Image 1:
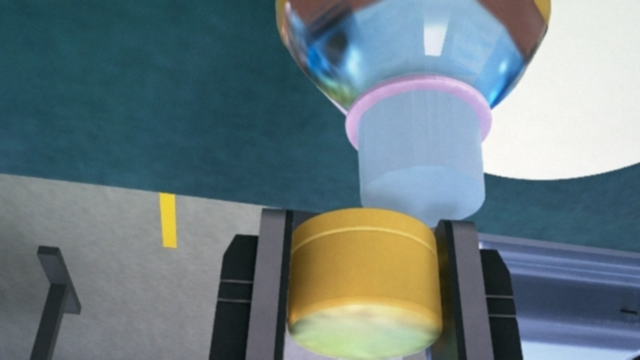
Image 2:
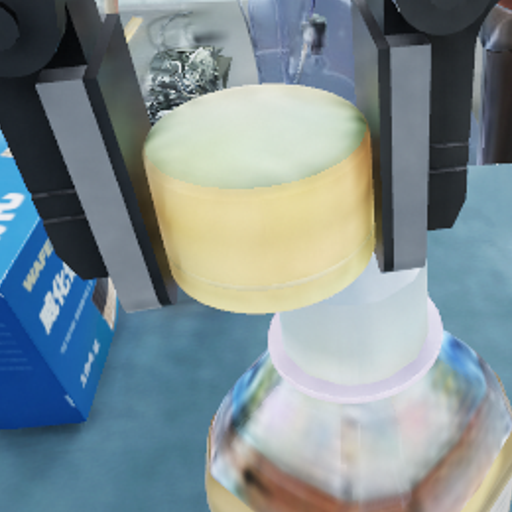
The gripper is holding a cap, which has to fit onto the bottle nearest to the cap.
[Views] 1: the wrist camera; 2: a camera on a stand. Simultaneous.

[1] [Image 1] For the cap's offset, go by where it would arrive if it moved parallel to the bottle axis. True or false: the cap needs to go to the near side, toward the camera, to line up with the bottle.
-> True
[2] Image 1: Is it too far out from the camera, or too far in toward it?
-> Too far out from the camera, 4.2 mm.
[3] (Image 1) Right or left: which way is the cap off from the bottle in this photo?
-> It's off to the left.
